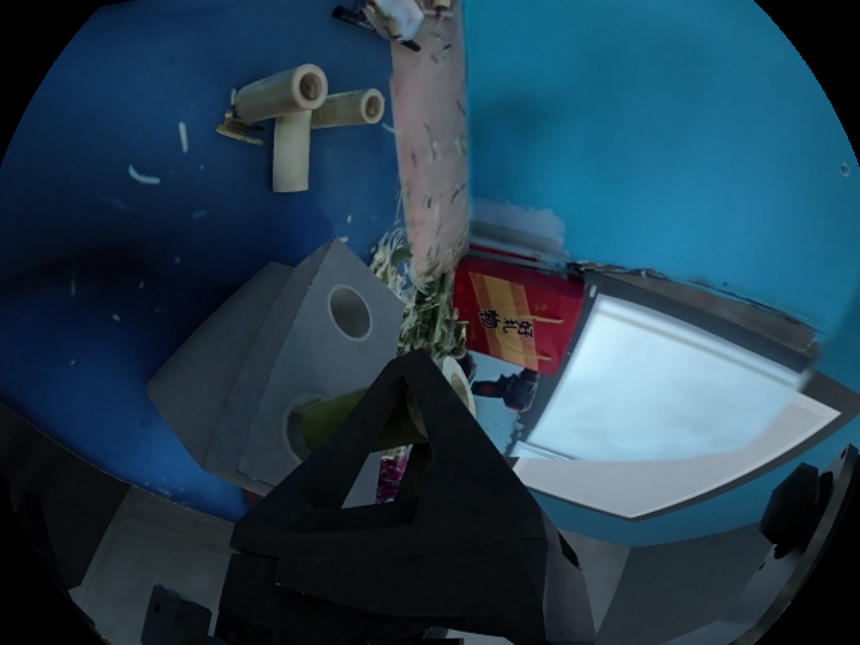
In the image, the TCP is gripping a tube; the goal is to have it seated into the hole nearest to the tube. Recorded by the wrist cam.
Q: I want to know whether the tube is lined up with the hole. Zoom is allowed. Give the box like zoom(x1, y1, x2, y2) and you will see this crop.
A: zoom(230, 290, 500, 560)
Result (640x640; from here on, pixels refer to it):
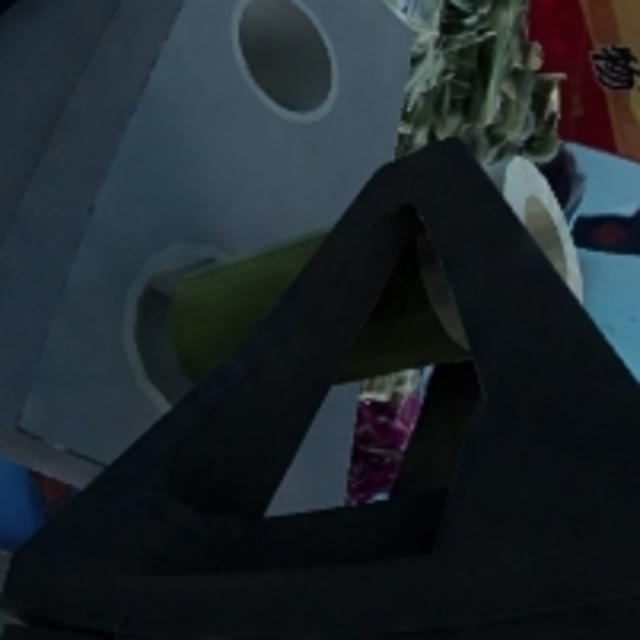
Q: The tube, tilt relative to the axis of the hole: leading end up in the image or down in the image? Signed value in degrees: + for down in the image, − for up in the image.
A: +1.3
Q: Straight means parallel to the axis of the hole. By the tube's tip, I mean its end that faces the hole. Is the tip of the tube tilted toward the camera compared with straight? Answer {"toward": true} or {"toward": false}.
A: {"toward": true}
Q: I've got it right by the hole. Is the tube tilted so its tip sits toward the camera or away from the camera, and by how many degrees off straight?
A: Tip toward the camera, 8.3°
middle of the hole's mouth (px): (206,336)
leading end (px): (222,335)
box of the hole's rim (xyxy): [135, 255, 268, 420]
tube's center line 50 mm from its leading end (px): (460,270)
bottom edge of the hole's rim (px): (227,418)
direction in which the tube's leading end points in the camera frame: [-0.87, 0.36, 0.32]
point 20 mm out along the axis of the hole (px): (274,321)
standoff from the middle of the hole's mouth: 4.9 mm
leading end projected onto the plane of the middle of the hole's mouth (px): (206,338)
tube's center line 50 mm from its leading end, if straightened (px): (438,284)
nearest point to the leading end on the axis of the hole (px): (221,333)
